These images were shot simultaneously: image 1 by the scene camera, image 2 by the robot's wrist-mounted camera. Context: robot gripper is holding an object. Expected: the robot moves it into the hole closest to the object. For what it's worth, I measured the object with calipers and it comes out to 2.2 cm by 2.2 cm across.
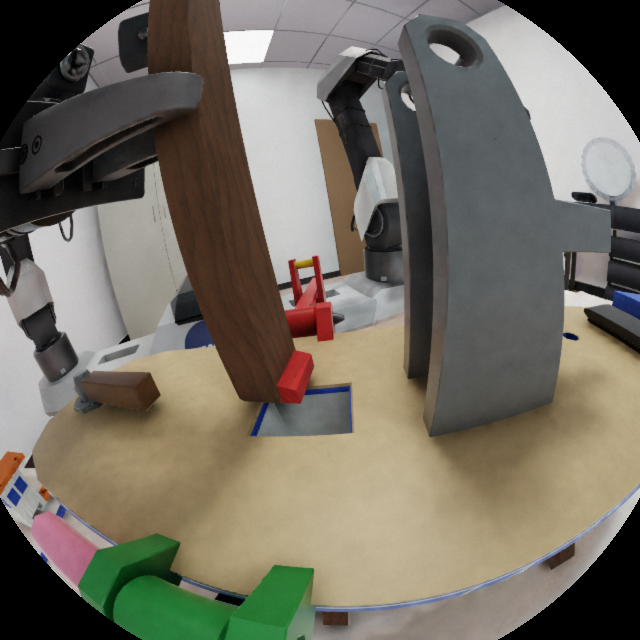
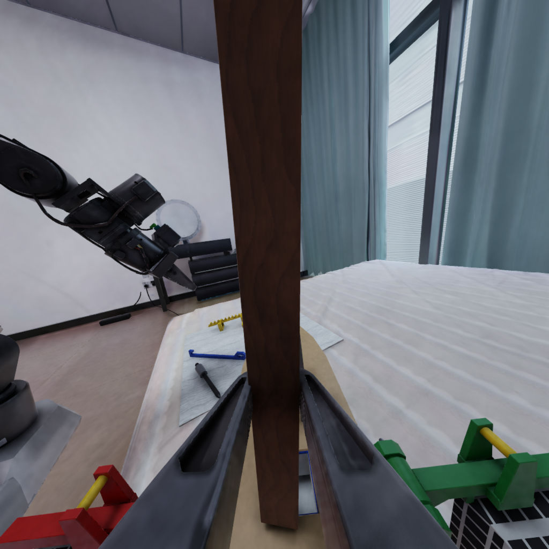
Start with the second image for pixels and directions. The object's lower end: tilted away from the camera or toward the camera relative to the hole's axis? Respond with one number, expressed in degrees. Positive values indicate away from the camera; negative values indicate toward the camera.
2
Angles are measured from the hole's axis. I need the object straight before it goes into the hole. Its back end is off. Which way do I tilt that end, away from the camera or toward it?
Away from the camera.
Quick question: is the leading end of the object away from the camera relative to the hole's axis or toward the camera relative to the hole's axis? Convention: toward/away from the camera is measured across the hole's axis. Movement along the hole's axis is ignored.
Toward
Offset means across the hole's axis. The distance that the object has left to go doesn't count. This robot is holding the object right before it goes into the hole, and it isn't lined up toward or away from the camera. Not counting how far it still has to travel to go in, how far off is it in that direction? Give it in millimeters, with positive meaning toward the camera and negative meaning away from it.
+7.8 mm
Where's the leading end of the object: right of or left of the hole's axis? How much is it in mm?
Left, 12.2 mm
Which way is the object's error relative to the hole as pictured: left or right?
Left
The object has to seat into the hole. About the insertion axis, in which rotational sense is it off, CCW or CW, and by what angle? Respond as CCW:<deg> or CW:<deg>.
CW:8
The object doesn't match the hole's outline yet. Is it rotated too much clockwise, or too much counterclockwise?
It's rotated too much clockwise.
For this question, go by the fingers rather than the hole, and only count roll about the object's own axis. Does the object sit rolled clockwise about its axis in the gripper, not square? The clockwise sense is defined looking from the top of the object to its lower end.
Yes
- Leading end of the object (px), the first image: [279, 383]
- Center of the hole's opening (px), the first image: [303, 408]
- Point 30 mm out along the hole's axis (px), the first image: [282, 322]
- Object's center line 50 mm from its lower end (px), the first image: [235, 245]
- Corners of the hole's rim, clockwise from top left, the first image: [266, 389], [351, 383], [353, 432], [247, 435]
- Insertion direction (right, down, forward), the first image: [0.16, 0.93, 0.34]
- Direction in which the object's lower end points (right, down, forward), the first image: [0.19, 0.88, 0.43]
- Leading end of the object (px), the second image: [280, 498]
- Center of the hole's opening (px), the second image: [296, 478]
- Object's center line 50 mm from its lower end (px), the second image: [279, 444]
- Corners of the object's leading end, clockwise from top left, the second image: [267, 472], [297, 477], [297, 530], [261, 523]
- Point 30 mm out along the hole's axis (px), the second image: [291, 448]
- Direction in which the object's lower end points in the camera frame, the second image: [0.03, 0.97, 0.26]
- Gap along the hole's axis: 3.1 mm
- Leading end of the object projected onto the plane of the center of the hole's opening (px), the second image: [281, 501]
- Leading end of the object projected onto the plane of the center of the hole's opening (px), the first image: [281, 390]
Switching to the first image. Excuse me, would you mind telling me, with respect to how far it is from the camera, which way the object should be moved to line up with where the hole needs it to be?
Nearer the camera
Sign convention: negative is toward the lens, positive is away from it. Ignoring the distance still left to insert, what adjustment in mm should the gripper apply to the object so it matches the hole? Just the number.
-13.4
